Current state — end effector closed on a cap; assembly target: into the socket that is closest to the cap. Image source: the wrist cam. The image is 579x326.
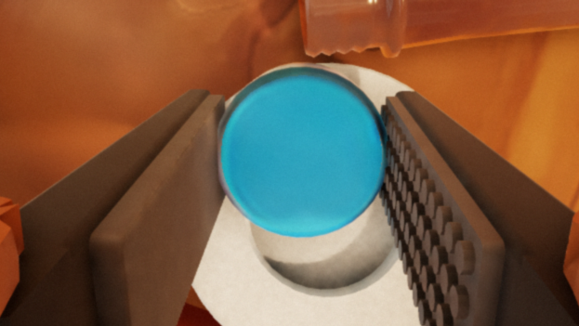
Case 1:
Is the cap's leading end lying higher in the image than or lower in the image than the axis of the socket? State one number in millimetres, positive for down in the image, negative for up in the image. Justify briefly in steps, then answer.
Leading end at (302, 137), socket at (327, 212)
Gap along the axis ≈ 5.6 mm
Pushed straight in, it lands at (302, 140)
Its miss has a component of 71.9 px up in the image
Scale that way ≈ 4.37 px/mm
Offset = 71.9 / 4.37 = 16.5 mm
=> -16.5
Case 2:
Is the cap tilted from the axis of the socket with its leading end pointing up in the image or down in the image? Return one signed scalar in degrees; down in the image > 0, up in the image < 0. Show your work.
Leading end at (302, 137)
20 mm back along its center line: (301, 156)
If it were straight, that would be at (304, 121)
The difference has a component of 34.0 px down in the image
At about 5.43 px/mm, that's 34.0 / 5.43 = 6.3 mm
Its back end leans asin(6.3 / 20) = 18° that way, so its leading end points up in the image
=> -18
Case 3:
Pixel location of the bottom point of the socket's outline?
(328, 297)
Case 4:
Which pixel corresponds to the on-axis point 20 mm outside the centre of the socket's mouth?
(334, 212)
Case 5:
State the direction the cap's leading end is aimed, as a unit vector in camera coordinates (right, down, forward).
[0.03, -0.23, 0.97]
